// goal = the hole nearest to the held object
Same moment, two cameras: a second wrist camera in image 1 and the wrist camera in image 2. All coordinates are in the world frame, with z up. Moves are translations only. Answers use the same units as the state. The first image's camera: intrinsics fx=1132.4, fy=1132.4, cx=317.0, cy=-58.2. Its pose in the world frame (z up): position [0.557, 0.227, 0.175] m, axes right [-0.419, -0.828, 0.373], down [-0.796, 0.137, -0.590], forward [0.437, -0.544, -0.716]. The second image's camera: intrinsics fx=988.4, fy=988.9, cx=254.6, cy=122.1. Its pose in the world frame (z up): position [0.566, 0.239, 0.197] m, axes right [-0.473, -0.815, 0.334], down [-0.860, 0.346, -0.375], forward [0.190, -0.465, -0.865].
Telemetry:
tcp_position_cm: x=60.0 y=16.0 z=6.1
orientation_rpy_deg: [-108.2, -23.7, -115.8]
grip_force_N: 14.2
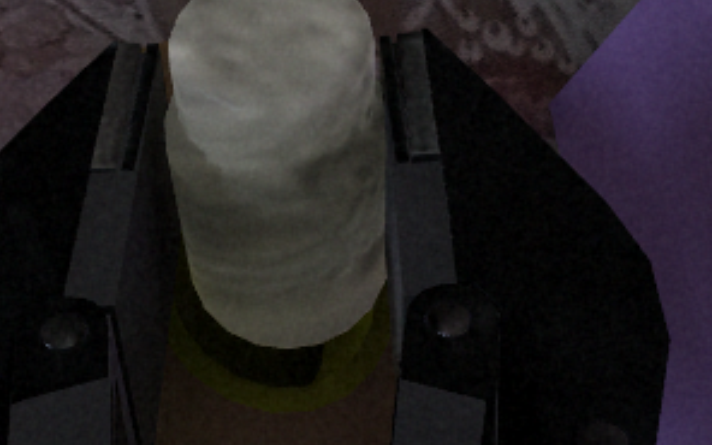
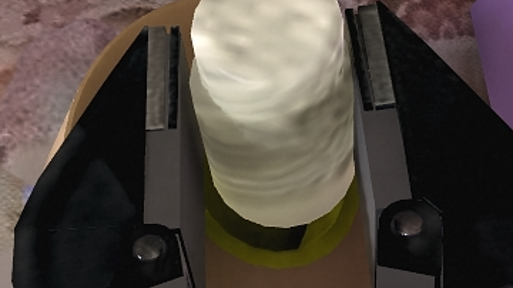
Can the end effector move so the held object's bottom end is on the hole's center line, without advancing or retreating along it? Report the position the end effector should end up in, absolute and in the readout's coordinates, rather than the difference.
x=60.0 y=16.0 z=6.1
